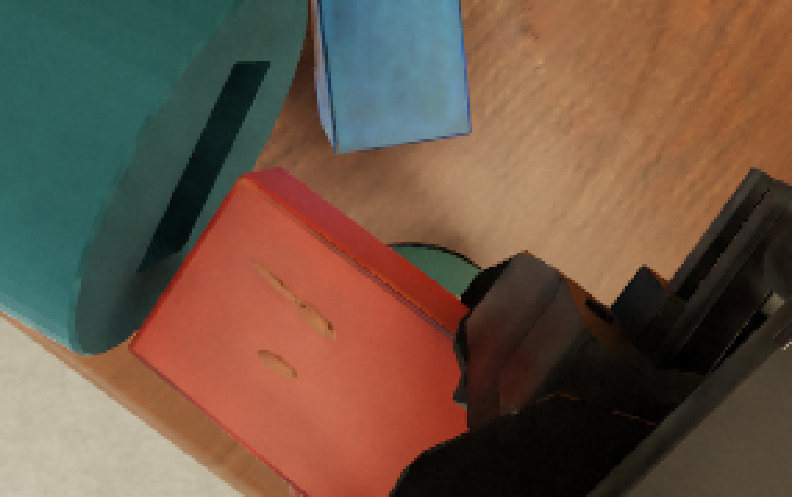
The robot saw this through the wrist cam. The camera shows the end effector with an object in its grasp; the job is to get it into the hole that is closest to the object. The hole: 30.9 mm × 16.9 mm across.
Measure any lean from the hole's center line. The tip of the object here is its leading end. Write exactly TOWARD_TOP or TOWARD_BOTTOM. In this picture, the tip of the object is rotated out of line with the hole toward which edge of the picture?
TOWARD_TOP
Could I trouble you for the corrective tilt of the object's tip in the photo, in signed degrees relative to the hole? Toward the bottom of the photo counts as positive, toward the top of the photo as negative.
+9°
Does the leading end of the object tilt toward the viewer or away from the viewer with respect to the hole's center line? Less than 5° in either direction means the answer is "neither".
neither
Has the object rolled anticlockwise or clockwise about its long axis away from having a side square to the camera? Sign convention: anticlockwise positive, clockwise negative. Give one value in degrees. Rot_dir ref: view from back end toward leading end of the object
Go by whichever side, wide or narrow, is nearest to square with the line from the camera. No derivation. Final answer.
22
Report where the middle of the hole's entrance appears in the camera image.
(207, 161)
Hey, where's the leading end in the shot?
(204, 252)
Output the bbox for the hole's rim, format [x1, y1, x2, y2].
[134, 60, 272, 275]
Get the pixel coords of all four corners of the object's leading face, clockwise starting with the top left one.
(240, 170), (278, 162), (172, 323), (122, 350)
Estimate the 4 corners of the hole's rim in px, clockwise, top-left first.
(234, 62), (272, 60), (184, 248), (134, 275)
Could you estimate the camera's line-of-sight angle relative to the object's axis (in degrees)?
76°
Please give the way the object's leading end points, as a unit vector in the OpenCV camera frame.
[-0.81, -0.55, 0.20]
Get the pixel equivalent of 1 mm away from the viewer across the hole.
1.9
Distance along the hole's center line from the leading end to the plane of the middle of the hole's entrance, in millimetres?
5 mm
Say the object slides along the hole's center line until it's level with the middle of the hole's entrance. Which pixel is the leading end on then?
(170, 233)
